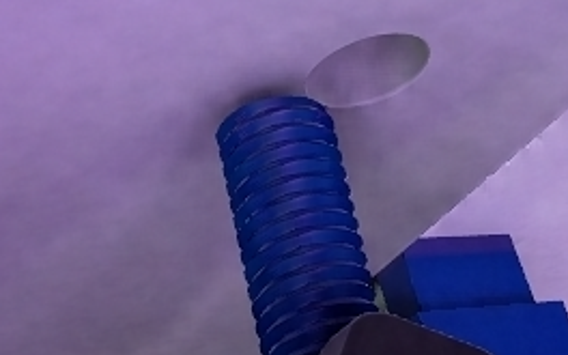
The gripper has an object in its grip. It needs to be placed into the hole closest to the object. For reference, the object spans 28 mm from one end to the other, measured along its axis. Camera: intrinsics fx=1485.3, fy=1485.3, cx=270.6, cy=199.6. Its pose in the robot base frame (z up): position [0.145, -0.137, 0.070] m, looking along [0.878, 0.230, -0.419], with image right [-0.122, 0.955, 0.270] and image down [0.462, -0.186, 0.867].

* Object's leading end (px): (273, 125)
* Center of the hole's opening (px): (367, 72)
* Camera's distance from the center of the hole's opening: 10.5 cm
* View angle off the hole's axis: 61.8 deg
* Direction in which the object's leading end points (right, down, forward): [-0.21, -0.88, 0.43]
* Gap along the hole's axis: 2.6 mm
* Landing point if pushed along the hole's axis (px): (263, 93)
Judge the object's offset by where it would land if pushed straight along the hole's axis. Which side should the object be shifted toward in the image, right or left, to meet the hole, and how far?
Right, 7.4 mm
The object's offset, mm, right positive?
-7.4 mm
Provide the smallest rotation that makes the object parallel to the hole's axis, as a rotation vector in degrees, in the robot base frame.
[-3, 0, 0]
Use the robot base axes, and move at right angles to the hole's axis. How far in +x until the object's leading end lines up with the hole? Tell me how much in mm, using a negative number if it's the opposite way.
-0.3
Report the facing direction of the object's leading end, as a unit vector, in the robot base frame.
[0.00, 0.06, -1.00]
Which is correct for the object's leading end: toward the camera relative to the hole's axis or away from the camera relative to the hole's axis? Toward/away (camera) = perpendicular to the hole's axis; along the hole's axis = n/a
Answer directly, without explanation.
Toward
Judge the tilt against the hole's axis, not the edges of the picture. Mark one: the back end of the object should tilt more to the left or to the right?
right
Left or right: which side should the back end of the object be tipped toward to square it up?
Right
